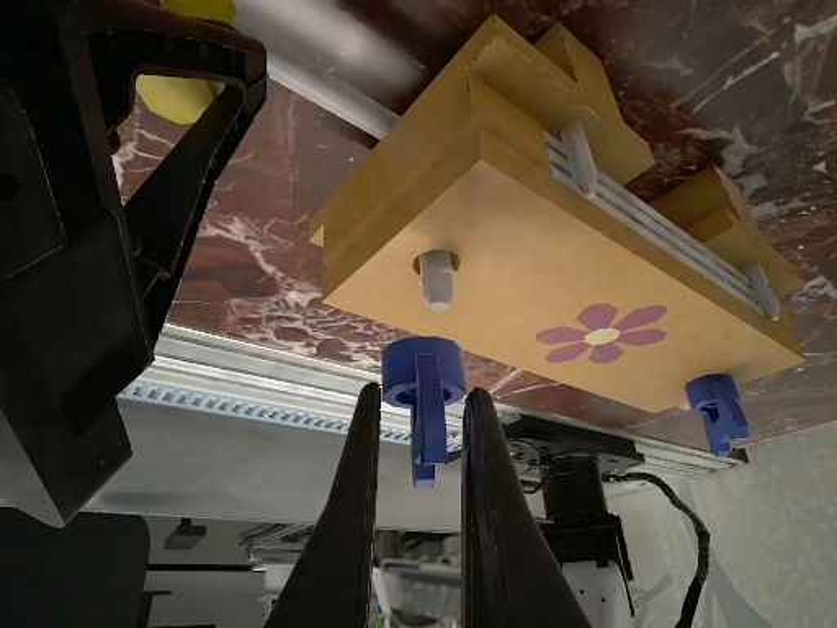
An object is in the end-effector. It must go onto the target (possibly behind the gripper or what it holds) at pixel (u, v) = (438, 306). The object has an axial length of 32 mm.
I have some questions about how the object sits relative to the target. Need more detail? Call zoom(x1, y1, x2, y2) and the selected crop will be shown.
zoom(330, 270, 560, 500)
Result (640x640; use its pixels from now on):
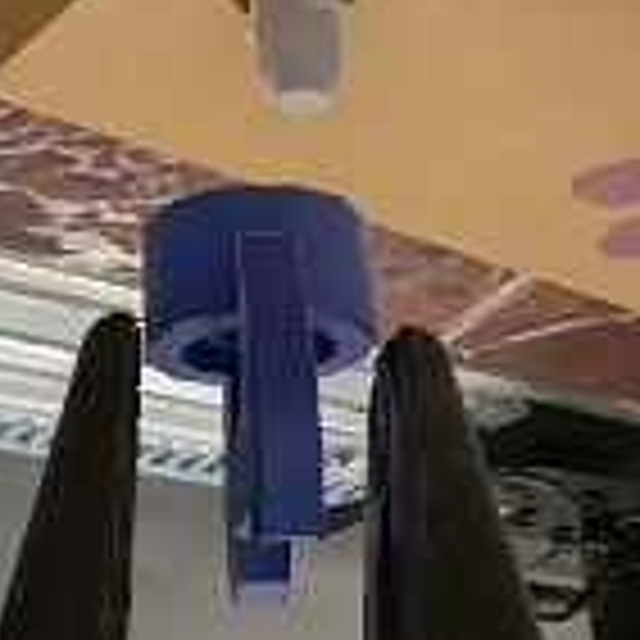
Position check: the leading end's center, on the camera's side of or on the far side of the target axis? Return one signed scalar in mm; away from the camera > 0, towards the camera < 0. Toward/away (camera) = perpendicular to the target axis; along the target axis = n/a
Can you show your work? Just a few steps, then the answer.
Leading end at (252, 228), target at (301, 102)
Gap along the axis ≈ 16.2 mm
Pushed straight on, it lands at (243, 84)
Its miss has a component of 22.3 px towards the camera
Scale that way ≈ 5.21 px/mm
Offset = 22.3 / 5.21 = 4.3 mm
Answer: -4.3
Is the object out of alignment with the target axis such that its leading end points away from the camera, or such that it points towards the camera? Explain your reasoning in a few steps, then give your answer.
Leading end at (252, 228)
30 mm back along its center line: (271, 551)
If it were straight, that would be at (272, 546)
The difference has a component of 5.5 px away from the camera
At about 3.12 px/mm, that's 5.5 / 3.12 = 1.8 mm
Its back end leans asin(1.8 / 30) = 3° that way, so its leading end points towards the camera
Answer: towards
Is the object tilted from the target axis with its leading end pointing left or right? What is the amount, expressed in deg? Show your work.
Leading end at (252, 228)
30 mm back along its center line: (271, 551)
If it were straight, that would be at (272, 546)
The difference has a component of 2.4 px left
At about 11.79 px/mm, that's 2.4 / 11.79 = 0.2 mm
Its back end leans asin(0.2 / 30) = 0° that way
Answer: 0°
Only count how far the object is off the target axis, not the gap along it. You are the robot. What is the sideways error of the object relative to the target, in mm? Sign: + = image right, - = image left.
-5.7 mm
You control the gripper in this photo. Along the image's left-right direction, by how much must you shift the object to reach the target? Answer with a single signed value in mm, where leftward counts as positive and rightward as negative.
-5.7 mm
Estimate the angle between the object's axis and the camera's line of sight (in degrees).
67°
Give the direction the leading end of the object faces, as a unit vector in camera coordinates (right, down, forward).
[-0.05, -0.89, 0.46]
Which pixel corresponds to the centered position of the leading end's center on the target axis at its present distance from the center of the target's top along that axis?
(314, 243)
